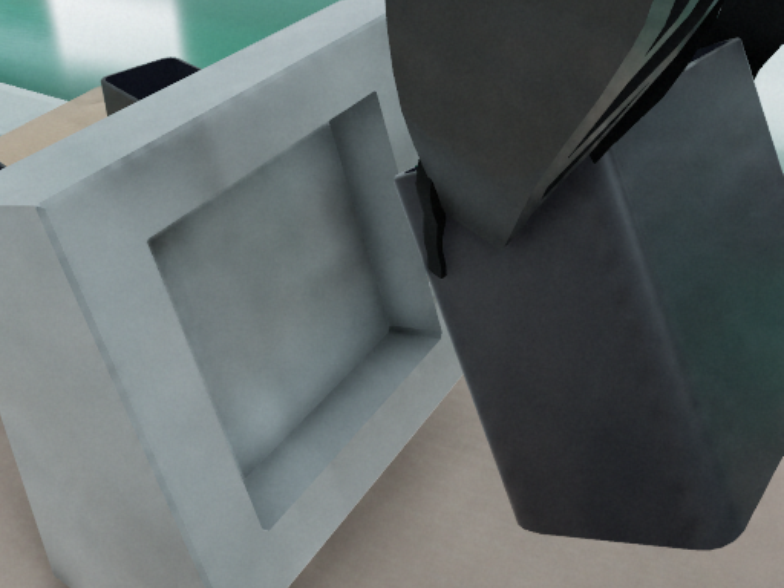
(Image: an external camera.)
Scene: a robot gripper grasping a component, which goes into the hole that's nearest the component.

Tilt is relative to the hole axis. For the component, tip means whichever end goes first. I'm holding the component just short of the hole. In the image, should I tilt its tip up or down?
Up
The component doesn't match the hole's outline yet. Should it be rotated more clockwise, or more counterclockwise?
It should be rotated more counterclockwise.
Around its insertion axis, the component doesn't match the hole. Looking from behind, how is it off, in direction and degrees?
Clockwise by 9°
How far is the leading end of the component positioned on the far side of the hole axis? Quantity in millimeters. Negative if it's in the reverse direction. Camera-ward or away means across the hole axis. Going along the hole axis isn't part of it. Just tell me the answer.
5
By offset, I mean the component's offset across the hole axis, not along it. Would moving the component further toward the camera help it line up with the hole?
Yes
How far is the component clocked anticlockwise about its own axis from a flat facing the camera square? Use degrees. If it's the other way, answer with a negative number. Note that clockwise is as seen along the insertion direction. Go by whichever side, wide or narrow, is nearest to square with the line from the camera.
17
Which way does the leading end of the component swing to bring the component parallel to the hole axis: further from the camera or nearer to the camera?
Nearer
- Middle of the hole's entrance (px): (324, 297)
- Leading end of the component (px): (542, 284)
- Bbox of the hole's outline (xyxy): [146, 90, 443, 535]
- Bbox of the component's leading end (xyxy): [384, 91, 657, 531]
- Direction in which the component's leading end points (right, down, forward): [-0.67, 0.18, 0.73]
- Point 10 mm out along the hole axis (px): (369, 302)
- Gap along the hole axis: 38 mm
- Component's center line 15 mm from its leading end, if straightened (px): (644, 291)
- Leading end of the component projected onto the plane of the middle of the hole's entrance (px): (344, 270)
